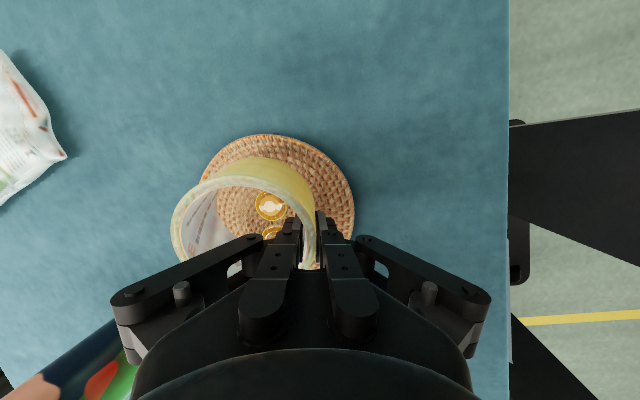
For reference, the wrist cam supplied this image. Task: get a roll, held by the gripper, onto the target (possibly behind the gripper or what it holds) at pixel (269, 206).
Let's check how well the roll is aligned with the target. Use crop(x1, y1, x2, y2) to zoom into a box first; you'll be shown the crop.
crop(180, 100, 360, 280)
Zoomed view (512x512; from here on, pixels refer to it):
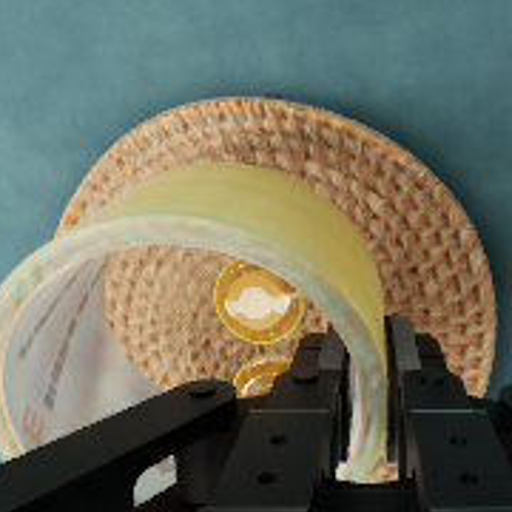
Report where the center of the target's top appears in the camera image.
(255, 302)
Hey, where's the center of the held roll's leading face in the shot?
(236, 309)
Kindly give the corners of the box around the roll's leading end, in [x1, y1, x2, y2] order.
[82, 162, 382, 430]
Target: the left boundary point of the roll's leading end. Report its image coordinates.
(86, 314)
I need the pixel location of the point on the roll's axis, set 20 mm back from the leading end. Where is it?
(221, 340)
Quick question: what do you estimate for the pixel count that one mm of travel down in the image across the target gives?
3.0
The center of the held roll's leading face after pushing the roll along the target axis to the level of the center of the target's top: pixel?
(249, 299)
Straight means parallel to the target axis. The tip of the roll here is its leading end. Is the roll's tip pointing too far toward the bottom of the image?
No
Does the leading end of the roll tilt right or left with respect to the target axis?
Left
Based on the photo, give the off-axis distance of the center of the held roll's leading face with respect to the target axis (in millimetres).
2.0
